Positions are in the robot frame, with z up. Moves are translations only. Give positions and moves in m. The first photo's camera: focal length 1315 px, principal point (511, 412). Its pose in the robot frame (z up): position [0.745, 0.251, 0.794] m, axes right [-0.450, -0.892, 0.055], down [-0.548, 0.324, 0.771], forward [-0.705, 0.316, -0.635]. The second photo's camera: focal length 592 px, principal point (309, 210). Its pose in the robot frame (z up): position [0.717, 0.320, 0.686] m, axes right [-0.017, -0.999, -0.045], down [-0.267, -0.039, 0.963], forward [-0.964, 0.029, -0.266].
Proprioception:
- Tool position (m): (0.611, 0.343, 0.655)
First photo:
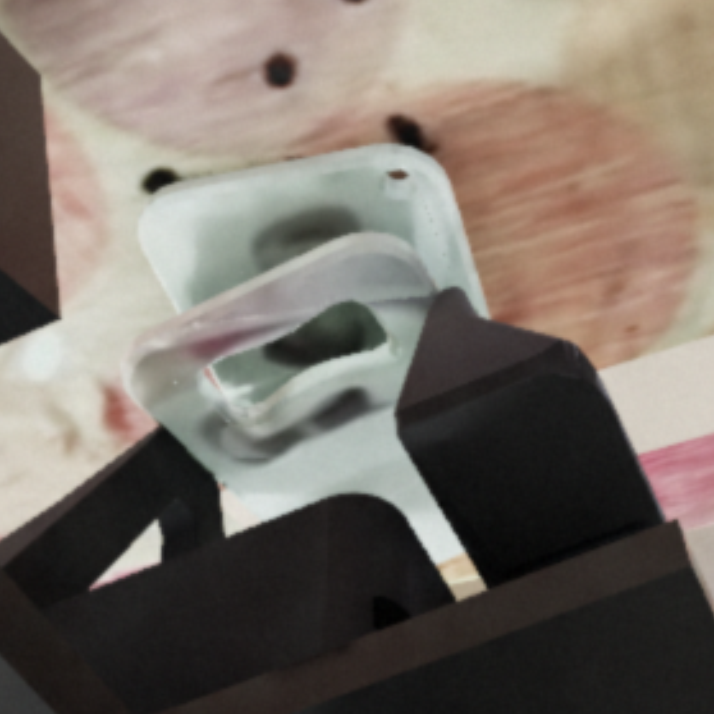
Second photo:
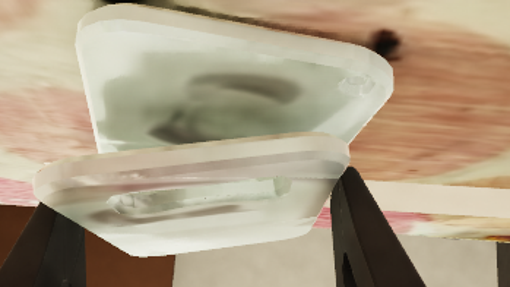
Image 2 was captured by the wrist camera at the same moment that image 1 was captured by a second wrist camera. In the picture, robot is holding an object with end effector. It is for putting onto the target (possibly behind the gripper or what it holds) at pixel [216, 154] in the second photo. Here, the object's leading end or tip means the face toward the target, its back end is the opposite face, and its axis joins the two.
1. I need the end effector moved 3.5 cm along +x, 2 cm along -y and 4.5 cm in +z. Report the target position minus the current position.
(0.035, -0.020, 0.045)

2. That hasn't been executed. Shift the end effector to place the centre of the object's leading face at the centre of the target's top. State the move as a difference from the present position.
(0.006, -0.002, -0.008)
